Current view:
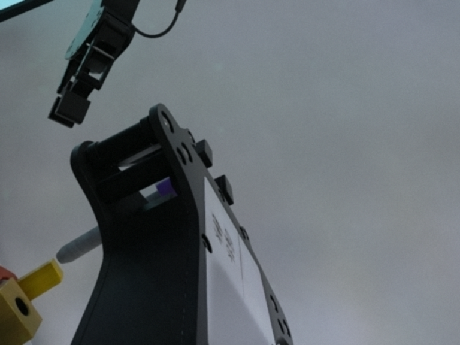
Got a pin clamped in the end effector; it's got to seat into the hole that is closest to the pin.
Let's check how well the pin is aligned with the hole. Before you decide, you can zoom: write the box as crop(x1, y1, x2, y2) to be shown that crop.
crop(0, 200, 140, 340)
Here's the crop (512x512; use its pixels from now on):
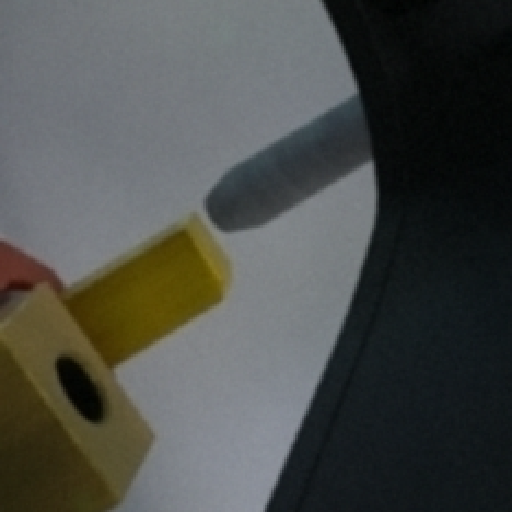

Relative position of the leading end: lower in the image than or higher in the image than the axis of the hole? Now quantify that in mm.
higher, 9.1 mm

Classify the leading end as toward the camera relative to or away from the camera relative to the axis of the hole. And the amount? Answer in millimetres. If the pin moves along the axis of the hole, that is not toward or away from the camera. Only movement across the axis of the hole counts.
0.0 mm

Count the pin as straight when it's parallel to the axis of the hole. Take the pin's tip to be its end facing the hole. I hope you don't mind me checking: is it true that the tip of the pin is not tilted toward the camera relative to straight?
Yes

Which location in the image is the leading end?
[215, 215]

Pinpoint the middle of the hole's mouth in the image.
[82, 387]

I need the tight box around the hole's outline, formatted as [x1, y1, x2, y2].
[58, 354, 105, 421]

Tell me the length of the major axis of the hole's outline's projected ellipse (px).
76 px

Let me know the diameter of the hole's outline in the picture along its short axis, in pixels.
31 px

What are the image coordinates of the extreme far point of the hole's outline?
[95, 378]

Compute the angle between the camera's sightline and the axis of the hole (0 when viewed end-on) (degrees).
70°

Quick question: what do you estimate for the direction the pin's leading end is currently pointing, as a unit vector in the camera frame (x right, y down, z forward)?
[-0.85, 0.51, -0.13]

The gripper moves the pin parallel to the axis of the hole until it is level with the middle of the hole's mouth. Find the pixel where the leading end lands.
[40, 321]
